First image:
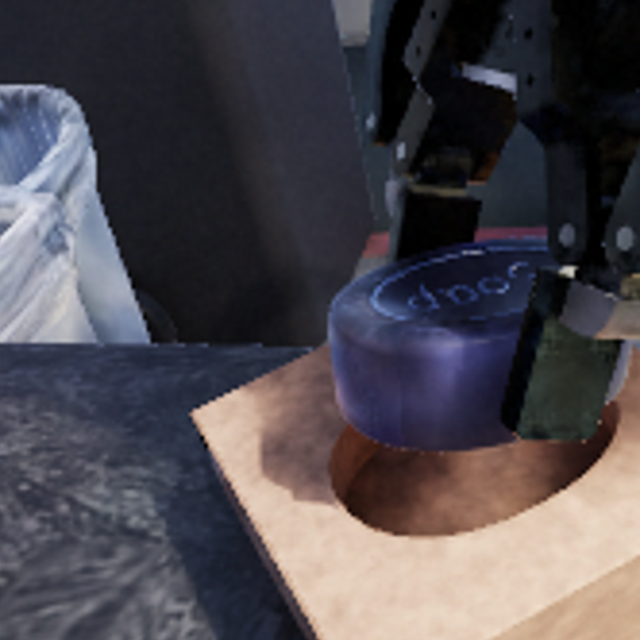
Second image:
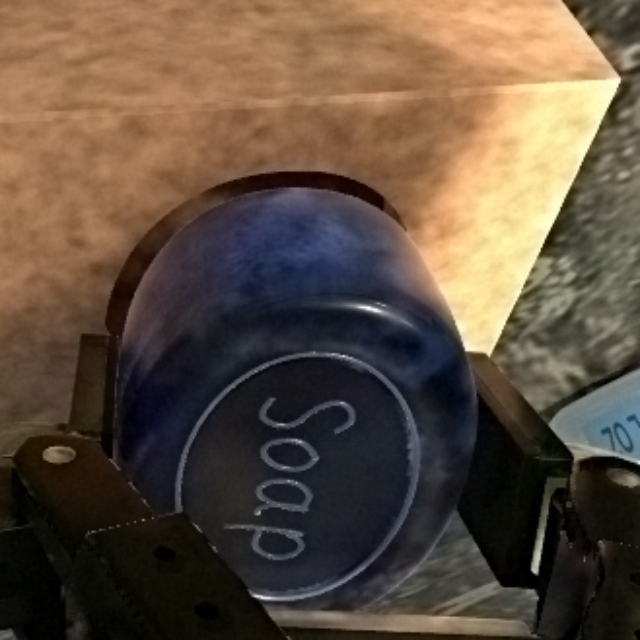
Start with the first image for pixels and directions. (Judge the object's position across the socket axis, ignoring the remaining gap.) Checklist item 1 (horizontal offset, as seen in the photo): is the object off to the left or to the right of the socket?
Right

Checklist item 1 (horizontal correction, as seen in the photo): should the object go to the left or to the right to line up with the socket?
Left

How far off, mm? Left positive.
-4.8 mm

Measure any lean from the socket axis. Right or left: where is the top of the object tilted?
right

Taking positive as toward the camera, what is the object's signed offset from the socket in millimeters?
-2.6 mm

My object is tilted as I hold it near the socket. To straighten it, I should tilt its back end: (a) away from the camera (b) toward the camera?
b
